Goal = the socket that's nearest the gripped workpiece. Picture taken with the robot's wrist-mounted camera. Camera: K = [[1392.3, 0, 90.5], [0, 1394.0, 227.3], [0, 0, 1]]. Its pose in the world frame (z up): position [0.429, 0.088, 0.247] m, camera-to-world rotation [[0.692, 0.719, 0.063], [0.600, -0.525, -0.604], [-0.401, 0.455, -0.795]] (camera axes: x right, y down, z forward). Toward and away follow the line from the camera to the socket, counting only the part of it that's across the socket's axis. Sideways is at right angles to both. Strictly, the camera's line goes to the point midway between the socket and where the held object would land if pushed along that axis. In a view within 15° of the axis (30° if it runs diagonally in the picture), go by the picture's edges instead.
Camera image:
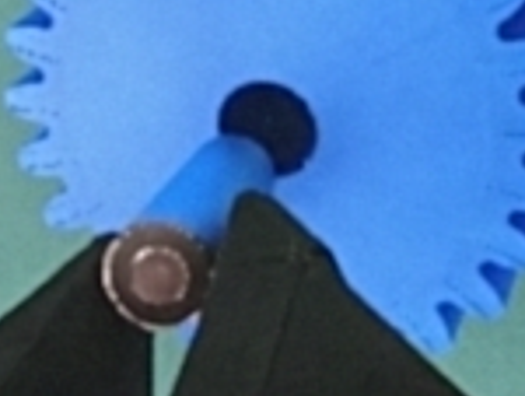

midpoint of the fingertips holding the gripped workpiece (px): (188, 232)

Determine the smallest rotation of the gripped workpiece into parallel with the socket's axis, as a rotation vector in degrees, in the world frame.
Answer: [17, 3, 0]
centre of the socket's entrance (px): (267, 129)

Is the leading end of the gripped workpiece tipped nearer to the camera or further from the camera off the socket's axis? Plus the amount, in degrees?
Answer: 17.5° further

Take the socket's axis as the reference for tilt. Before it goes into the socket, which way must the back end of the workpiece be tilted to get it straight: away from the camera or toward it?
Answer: The back end must be tilted 17.5° away from the camera.
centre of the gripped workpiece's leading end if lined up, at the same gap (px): (254, 146)
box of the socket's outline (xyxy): [220, 83, 314, 174]

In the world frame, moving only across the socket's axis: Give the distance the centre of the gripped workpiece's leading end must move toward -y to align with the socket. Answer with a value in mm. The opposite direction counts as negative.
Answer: -6
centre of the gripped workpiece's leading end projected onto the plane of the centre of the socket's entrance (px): (244, 160)
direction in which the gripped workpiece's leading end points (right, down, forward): [0.24, -0.24, 0.94]
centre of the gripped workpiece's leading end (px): (231, 177)

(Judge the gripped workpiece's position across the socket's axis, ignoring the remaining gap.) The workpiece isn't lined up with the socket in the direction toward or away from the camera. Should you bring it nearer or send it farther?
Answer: Nearer
